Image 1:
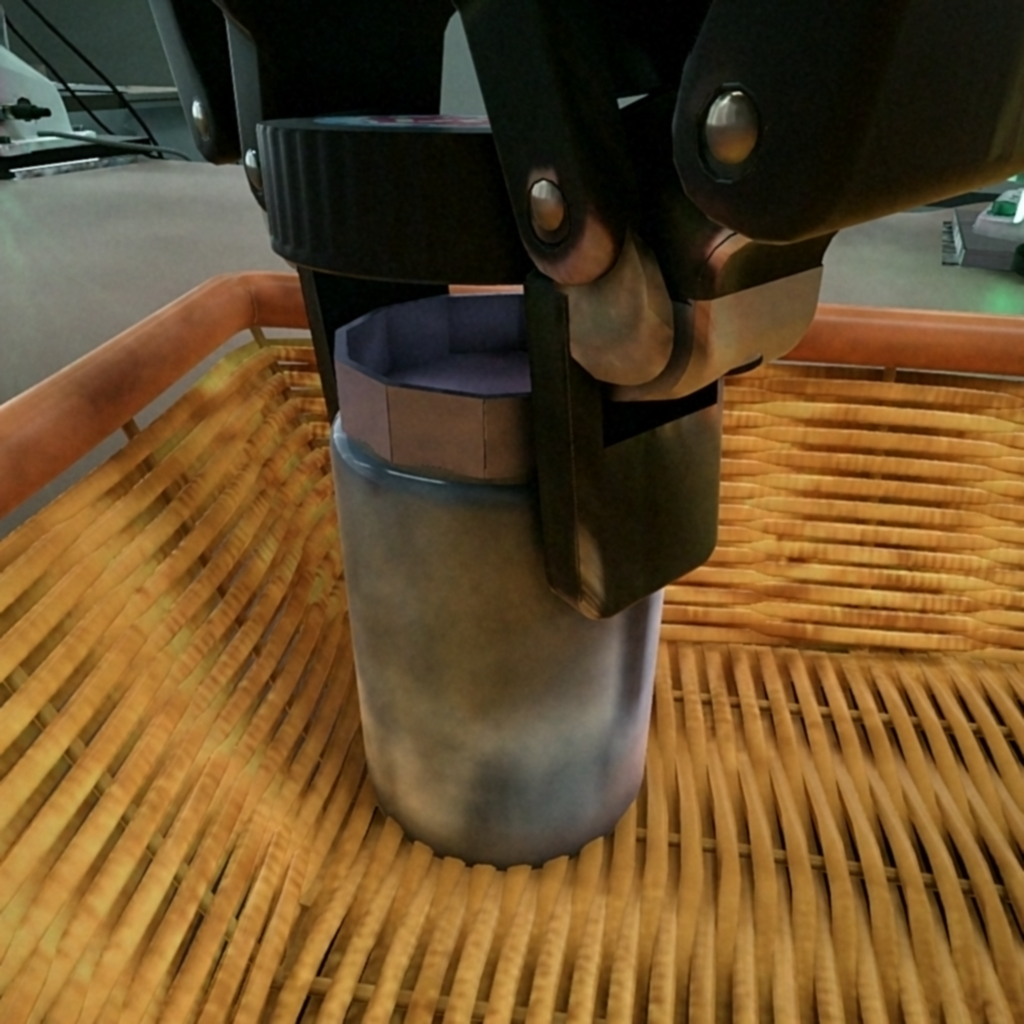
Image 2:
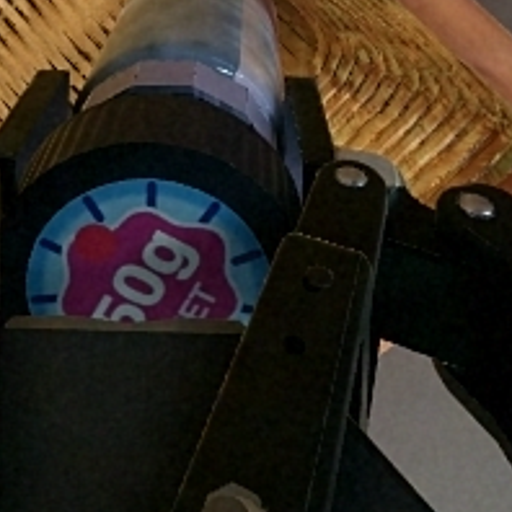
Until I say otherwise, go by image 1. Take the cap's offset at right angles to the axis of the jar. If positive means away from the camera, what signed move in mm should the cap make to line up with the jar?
+1.2 mm
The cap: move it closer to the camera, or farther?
Farther
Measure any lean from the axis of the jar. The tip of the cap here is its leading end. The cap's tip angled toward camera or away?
toward
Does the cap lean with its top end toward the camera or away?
away
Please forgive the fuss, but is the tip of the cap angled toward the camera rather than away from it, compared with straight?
Yes
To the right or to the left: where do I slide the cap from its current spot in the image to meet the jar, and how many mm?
To the right, 2.2 mm
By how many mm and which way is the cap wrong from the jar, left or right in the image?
2.2 mm left
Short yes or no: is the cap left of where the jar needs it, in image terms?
Yes
